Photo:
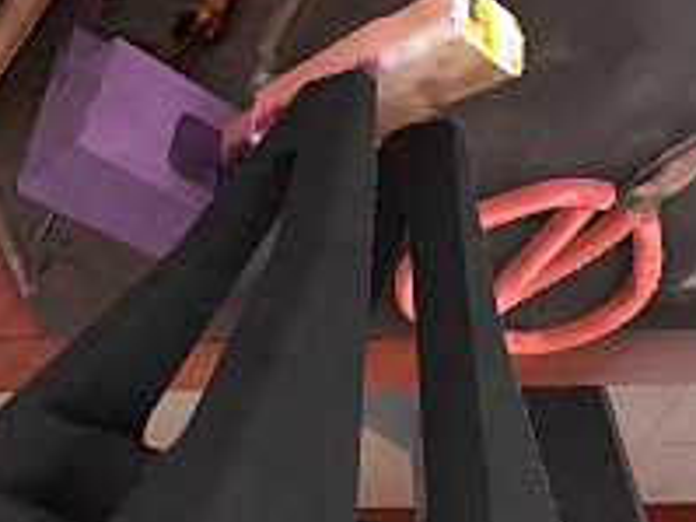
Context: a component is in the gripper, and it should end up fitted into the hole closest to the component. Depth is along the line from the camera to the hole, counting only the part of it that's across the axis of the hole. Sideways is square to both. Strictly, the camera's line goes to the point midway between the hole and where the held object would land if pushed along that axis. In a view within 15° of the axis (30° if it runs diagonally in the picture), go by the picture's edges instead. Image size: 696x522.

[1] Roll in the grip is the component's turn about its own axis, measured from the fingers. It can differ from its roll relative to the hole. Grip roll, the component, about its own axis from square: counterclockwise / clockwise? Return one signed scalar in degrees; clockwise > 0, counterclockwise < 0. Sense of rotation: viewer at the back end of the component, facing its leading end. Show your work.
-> Across its leading end, its midline runs from (222, 138) to (267, 162)
Square in the fingers, that would run from (223, 137) to (267, 162)
So it's rolled about 1° counterclockwise
Answer: -1
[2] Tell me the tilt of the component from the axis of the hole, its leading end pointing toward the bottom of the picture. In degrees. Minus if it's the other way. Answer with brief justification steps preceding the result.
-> Leading end at (245, 150)
50 mm back along its center line: (440, 48)
If it were straight, that would be at (440, 42)
The difference has a component of 4.6 px toward the bottom of the picture
At about 6.7 px/mm, that's 4.6 / 6.7 = 0.7 mm
Its back end leans asin(0.7 / 50) = 1° that way, so its leading end points toward the top of the picture
Answer: -1
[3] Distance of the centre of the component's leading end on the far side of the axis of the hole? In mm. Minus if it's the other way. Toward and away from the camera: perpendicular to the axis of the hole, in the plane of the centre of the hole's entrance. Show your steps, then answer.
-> Leading end at (245, 150), hole at (212, 158)
Gap along the axis ≈ 1.6 mm
Pushed straight in, it lands at (240, 153)
Its miss has a component of 27.2 px to the far side
Scale that way ≈ 3.91 px/mm
Offset = 27.2 / 3.91 = 7.0 mm
Answer: 7.0
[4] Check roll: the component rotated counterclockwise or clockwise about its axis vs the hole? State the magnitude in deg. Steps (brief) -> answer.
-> Across its leading end, its midline runs from (222, 138) to (267, 162)
Matched to the hole, that would run from (223, 137) to (267, 163)
So it's rolled about 2° counterclockwise
Answer: 2 degrees counterclockwise
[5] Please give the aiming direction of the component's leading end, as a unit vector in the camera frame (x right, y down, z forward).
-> [-0.63, 0.27, 0.73]
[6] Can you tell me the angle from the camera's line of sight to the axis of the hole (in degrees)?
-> 40
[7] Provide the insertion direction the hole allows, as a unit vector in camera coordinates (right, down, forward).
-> [-0.63, 0.29, 0.72]
